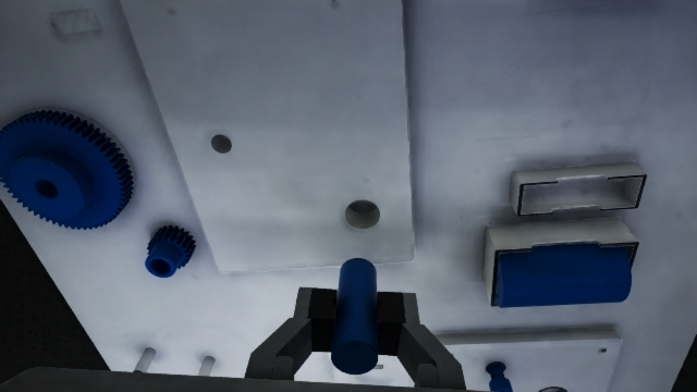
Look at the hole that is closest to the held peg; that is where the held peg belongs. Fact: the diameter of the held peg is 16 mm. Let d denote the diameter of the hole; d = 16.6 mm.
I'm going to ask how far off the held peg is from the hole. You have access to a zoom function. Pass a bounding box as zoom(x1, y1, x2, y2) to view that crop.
zoom(220, 92, 520, 392)
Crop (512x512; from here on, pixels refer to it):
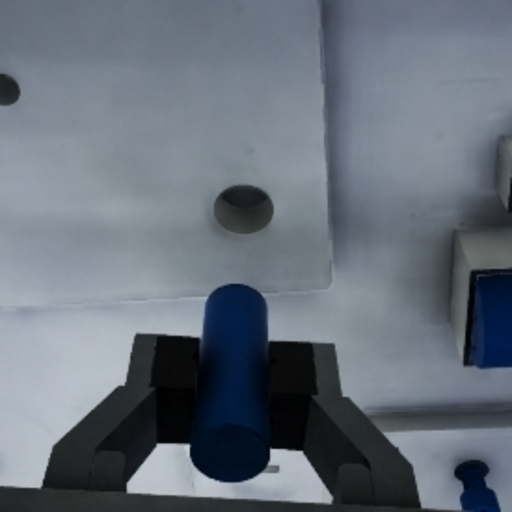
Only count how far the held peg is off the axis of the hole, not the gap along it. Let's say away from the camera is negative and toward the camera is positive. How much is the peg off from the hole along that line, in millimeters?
-10 mm
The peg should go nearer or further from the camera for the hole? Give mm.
Nearer, 10 mm.
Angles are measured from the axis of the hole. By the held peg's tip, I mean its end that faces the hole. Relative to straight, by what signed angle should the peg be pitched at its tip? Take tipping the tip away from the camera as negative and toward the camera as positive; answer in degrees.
+6°
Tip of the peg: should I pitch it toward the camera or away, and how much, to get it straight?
Toward, 6°
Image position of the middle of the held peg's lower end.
(236, 308)
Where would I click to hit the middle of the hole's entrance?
(243, 210)
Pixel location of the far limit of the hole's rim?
(242, 234)
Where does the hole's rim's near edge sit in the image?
(244, 185)
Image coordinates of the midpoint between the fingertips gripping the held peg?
(233, 354)
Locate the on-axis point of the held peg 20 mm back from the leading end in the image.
(233, 360)
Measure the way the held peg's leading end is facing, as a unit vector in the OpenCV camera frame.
[0.05, -0.44, 0.90]
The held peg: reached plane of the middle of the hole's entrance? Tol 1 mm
No
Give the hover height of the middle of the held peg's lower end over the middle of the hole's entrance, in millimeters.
30
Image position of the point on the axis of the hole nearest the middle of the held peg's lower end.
(241, 279)
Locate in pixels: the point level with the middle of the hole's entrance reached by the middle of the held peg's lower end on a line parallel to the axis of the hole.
(239, 238)
